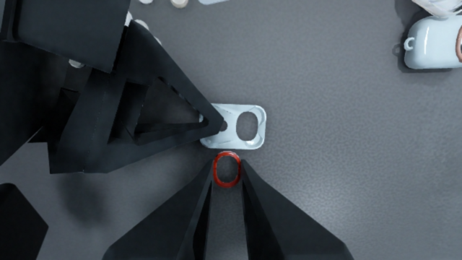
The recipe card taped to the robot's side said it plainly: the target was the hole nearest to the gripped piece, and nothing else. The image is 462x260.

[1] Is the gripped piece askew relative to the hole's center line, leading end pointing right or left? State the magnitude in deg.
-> Unclear from this view: probably between 17° left and 17° right. A closer look or another angle would help.

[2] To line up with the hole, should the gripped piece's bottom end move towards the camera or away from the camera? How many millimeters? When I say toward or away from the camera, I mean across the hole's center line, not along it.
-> Towards, 30.6 mm

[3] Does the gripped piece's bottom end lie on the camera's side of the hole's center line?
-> No

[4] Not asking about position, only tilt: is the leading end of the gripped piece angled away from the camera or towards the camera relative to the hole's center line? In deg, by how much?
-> Hard to tell from this view: probably between 12° towards and 22° away. I'd look again from closer, or from another side.

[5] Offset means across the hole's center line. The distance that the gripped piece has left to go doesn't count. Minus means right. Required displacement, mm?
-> -8.4 mm
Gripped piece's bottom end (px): [226, 168]
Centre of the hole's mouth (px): [232, 127]
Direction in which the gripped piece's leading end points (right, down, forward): [-0.04, -0.15, 0.99]
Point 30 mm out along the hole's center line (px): [235, 134]

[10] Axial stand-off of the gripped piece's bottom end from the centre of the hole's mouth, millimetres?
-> Hard to tell from nearly end-on: probably 5 to 18 mm. A side view would help.
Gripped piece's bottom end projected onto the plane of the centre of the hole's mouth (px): [226, 164]
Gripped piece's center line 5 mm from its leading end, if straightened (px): [227, 171]
